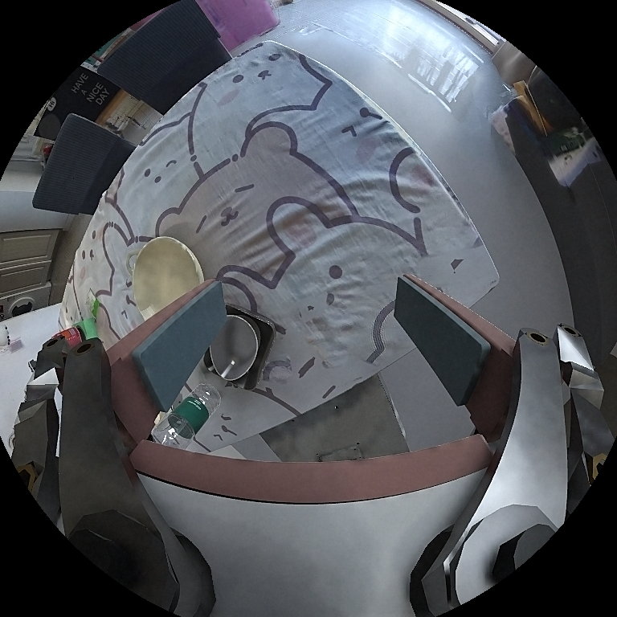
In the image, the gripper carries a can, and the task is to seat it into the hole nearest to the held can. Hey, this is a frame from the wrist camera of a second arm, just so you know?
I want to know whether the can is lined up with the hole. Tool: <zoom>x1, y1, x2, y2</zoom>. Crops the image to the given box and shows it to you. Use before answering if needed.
<zoom>20, 290, 120, 390</zoom>
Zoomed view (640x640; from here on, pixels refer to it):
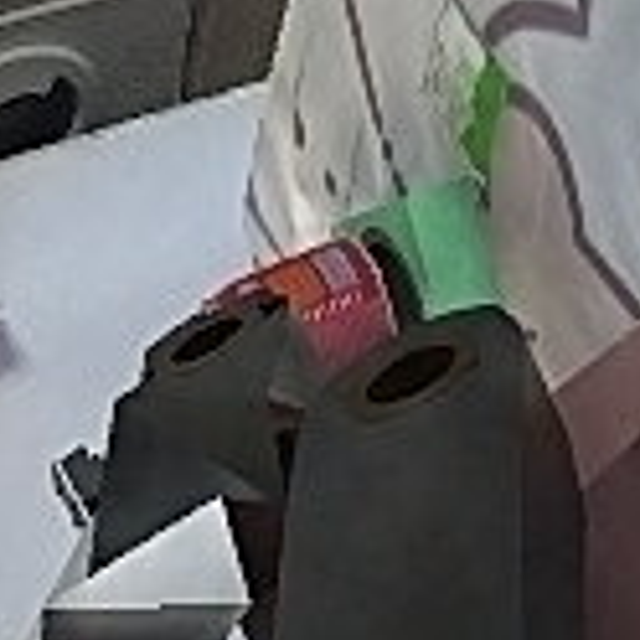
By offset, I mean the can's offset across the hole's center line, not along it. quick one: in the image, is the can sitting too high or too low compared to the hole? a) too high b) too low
a
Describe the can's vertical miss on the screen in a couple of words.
Too far up
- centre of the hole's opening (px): [393, 309]
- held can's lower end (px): [365, 299]
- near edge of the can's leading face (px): [385, 291]
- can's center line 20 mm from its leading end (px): [334, 313]
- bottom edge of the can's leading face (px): [387, 361]
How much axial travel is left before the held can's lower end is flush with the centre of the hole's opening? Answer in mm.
Unclear from this far: roughly 0 to 68 mm. A closer look would help.
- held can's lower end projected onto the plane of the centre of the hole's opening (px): [385, 291]
